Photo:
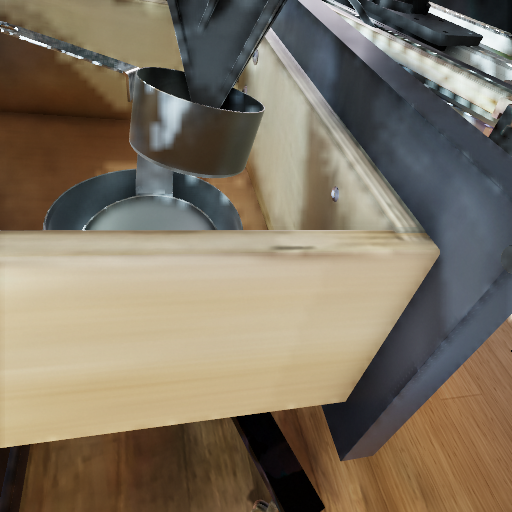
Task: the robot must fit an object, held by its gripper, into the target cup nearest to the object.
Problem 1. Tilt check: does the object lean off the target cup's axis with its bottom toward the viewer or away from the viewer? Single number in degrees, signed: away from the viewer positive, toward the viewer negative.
-10
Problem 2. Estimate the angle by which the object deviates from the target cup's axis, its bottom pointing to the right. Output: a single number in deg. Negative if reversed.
-8
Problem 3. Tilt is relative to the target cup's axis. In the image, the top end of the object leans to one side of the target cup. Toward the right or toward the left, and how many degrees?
Toward the right, 8°
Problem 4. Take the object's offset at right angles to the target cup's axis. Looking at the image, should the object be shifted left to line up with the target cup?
Yes
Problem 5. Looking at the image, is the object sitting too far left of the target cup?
No
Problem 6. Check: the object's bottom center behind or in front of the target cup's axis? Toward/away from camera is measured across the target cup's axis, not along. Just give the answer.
Behind
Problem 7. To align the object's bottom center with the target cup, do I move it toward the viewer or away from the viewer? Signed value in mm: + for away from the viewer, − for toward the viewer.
-26
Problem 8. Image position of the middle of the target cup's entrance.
(152, 222)
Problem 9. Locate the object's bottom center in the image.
(187, 154)
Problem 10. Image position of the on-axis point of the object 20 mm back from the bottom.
(197, 111)
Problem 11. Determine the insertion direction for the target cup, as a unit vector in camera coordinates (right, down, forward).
[-0.18, 0.72, 0.67]
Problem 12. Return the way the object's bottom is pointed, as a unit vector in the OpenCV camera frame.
[-0.30, 0.81, 0.50]
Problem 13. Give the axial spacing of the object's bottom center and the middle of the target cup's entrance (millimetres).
20
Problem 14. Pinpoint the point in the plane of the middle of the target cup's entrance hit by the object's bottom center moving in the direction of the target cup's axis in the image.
(184, 190)
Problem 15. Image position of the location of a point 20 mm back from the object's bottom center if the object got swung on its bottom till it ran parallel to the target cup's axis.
(190, 113)
